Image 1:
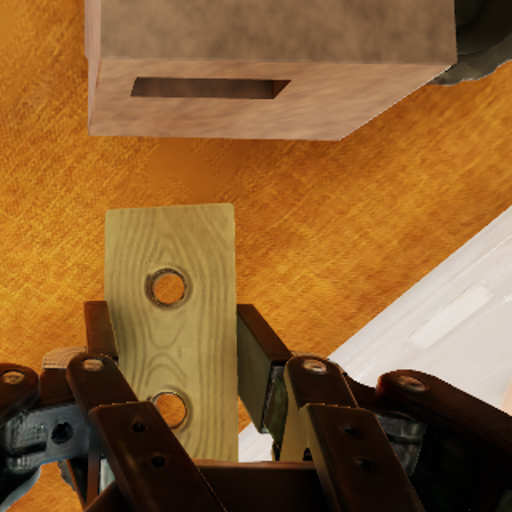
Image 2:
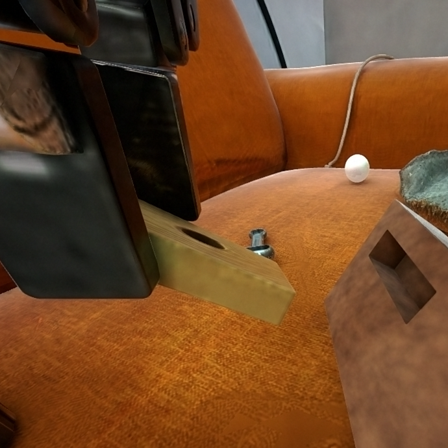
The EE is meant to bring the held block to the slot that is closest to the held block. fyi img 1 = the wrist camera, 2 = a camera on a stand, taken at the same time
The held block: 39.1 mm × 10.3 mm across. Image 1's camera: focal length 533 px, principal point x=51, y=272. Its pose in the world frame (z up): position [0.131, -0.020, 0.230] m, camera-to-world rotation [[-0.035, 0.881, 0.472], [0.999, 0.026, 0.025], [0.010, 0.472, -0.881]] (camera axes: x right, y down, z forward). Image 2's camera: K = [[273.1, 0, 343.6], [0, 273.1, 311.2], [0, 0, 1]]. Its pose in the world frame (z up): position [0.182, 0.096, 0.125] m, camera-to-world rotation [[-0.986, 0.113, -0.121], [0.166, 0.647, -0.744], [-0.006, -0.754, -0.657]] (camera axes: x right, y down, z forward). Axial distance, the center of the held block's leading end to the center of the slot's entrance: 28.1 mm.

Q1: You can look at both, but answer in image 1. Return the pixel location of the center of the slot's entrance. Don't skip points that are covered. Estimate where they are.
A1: x=207, y=88
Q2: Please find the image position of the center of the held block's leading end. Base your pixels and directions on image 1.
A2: x=168, y=209
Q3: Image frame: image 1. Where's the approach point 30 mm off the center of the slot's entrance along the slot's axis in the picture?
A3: x=208, y=196
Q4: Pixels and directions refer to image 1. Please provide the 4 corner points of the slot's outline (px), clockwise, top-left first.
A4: x=135, y=76, x=292, y=79, x=273, y=99, x=129, y=96
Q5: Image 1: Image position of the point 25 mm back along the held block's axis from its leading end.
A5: x=169, y=288
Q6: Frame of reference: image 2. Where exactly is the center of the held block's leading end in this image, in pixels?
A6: x=278, y=289
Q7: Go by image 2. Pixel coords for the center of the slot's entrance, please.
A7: x=395, y=270
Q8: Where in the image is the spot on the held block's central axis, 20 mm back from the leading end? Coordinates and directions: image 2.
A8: x=215, y=263
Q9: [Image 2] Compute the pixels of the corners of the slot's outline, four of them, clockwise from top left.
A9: x=387, y=228, x=436, y=292, x=406, y=325, x=368, y=255
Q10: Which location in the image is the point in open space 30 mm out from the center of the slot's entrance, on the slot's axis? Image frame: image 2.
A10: x=313, y=225
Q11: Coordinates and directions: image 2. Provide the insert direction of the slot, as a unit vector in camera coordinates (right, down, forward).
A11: [0.82, 0.33, 0.47]
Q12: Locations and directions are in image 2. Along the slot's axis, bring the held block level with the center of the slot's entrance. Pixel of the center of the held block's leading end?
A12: x=348, y=316
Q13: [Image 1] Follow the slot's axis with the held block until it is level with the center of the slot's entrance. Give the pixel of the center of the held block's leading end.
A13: x=168, y=123
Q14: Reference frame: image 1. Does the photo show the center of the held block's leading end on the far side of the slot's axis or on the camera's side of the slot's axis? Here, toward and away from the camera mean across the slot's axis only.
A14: Far side
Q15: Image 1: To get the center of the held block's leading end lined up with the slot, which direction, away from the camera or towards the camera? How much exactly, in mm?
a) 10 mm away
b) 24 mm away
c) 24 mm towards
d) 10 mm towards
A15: c
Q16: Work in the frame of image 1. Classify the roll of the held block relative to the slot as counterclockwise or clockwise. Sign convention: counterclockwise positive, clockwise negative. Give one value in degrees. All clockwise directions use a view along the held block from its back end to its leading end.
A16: 18
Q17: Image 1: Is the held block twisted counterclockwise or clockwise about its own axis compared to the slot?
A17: Counterclockwise
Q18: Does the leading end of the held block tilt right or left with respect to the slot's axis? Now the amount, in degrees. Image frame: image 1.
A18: 0°
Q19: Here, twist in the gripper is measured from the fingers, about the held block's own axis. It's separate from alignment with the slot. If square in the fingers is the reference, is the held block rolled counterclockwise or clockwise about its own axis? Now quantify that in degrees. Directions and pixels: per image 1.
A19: 18° counterclockwise
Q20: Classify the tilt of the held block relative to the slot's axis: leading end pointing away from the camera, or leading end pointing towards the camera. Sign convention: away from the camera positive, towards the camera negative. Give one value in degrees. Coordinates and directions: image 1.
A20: 1
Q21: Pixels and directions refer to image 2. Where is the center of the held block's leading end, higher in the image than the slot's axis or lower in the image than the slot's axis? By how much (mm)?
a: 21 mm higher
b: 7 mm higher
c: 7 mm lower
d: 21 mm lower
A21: d
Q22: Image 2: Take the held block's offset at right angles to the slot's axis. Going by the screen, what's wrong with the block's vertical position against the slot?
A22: It's low
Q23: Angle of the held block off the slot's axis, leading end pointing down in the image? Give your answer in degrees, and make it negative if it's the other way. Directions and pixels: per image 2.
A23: 1
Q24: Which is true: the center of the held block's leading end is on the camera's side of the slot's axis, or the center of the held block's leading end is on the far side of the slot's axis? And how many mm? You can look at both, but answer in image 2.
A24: 15 mm to the far side
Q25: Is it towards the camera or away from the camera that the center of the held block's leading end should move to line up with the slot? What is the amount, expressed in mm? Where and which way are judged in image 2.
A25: 15 mm towards
